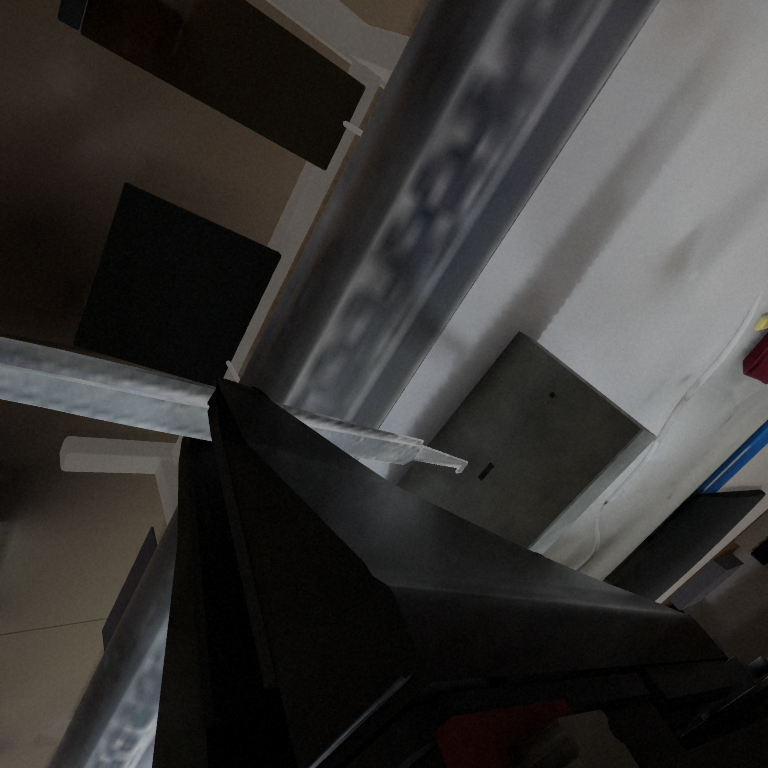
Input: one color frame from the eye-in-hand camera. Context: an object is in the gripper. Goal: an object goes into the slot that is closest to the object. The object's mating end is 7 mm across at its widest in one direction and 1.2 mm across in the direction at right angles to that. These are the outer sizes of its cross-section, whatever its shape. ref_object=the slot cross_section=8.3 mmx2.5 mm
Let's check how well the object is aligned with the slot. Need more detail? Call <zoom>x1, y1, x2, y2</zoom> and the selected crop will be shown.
<zoom>400, 420, 500, 520</zoom>
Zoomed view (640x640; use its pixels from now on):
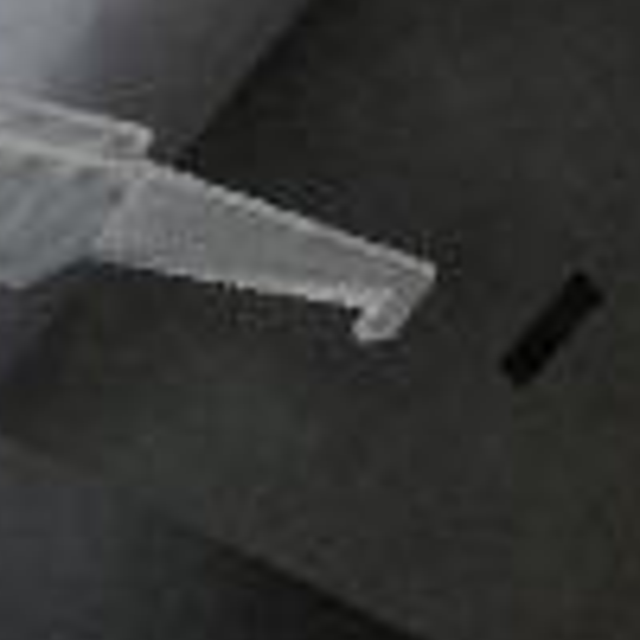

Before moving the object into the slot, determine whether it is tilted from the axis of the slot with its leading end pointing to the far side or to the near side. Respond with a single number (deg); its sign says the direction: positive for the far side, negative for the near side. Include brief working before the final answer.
If it were straight, the object would be seen about 34° from end-on
It's seen about 31° from end-on
Its back end leans 34 - 31 = 3° to the near side, so its leading end points to the far side
So: 3

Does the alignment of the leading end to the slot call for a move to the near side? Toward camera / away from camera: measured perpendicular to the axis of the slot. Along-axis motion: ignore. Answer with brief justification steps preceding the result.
Leading end at [413, 303], slot at [550, 330]
Gap along the axis ≈ 10.8 mm
Pushed straight in, it lands at [508, 321]
Its miss has a component of 42.5 px to the far side
Scale that way ≈ 13.66 px/mm
Offset = 42.5 / 13.66 = 3.1 mm
So: Yes

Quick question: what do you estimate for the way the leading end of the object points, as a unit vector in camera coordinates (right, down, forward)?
[0.63, 0.22, 0.74]
